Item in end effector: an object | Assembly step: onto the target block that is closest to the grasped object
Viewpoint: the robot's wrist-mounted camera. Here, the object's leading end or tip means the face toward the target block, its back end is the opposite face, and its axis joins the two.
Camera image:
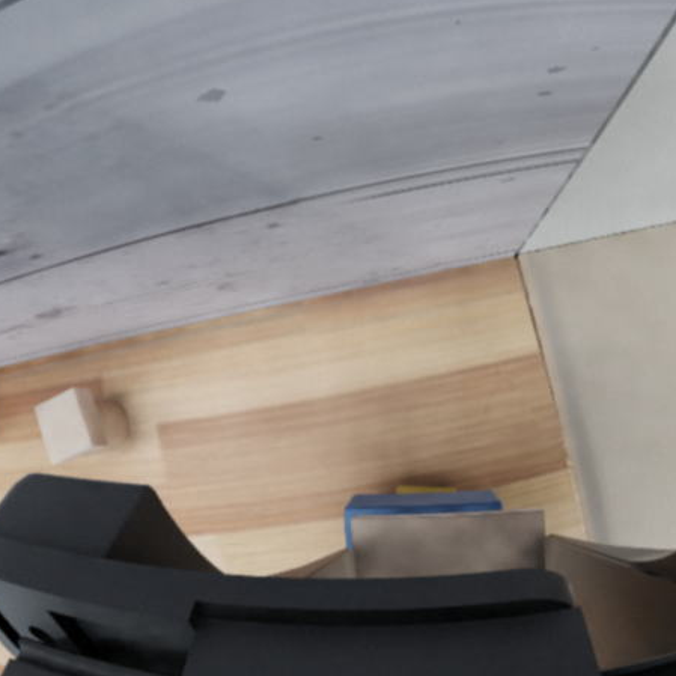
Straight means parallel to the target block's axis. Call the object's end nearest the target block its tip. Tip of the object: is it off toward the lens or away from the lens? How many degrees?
Away from the lens, 10°

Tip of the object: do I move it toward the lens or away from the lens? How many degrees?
Toward the lens, 10°

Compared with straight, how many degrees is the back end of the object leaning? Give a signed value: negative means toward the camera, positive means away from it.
-10°

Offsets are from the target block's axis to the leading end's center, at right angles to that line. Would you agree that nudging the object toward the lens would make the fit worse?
Yes

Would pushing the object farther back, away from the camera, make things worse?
No

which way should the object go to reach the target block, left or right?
left

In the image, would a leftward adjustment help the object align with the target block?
Yes

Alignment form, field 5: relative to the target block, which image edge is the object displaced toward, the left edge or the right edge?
Right edge
